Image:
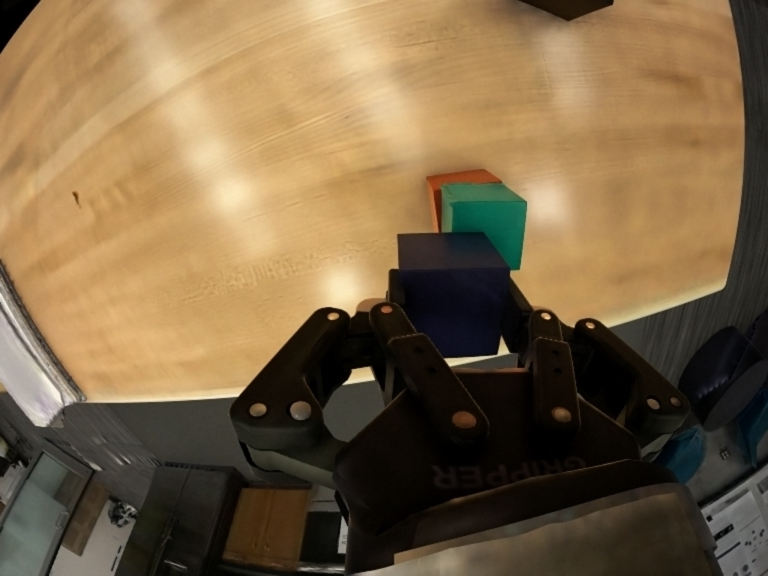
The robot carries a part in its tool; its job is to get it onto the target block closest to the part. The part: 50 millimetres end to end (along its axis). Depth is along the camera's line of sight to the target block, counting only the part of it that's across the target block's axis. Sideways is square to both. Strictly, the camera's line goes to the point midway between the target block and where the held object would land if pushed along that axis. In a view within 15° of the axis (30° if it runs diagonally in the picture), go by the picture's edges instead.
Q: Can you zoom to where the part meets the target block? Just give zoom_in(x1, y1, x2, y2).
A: zoom_in(230, 120, 530, 420)
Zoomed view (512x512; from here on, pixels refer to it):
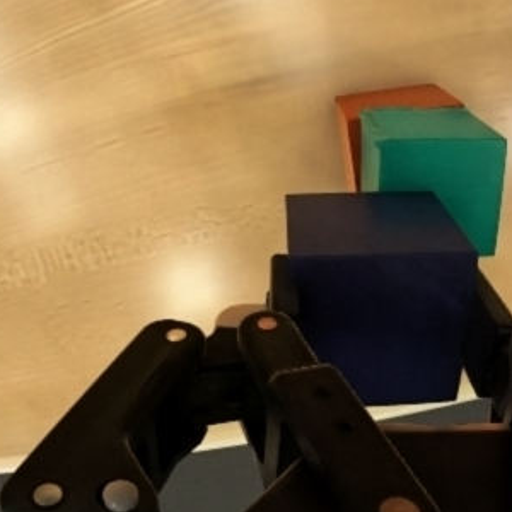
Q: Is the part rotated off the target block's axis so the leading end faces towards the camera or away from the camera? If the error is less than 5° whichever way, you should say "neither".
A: neither
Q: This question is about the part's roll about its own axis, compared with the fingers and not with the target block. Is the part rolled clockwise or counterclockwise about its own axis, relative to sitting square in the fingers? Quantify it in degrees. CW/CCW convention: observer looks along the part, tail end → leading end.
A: Counterclockwise, 6°
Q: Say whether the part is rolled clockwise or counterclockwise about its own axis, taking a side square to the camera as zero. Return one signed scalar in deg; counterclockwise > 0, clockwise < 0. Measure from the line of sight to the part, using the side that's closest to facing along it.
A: -16
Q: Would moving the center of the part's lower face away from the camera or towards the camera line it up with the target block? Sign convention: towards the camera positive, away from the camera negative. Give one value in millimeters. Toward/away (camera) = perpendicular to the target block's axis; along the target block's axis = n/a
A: 6.2
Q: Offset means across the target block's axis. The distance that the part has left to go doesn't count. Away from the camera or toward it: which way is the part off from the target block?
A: away
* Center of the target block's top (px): (439, 201)
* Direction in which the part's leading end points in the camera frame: [0.02, -0.47, 0.88]
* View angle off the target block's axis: 26°
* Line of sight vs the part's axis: 26°
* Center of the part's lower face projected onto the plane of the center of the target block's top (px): (358, 256)
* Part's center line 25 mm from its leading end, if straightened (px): (369, 295)
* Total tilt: 1°
